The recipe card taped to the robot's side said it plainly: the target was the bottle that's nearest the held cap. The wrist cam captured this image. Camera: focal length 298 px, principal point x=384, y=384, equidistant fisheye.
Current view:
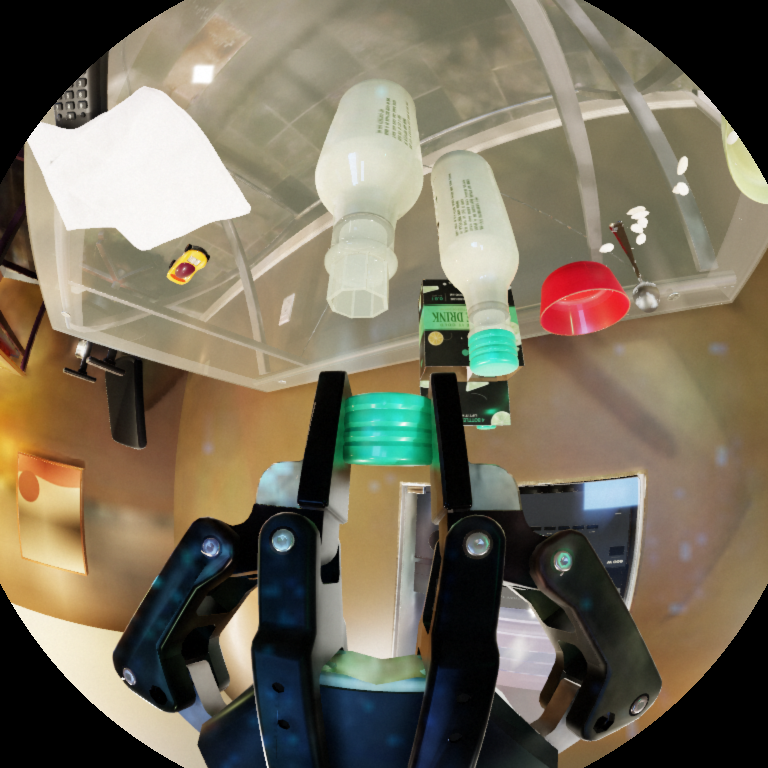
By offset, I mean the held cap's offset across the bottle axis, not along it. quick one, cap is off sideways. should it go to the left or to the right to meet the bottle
to the left
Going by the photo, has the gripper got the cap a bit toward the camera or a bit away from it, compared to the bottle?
A bit toward the camera, 1.3 mm.
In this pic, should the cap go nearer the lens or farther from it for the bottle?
Farther
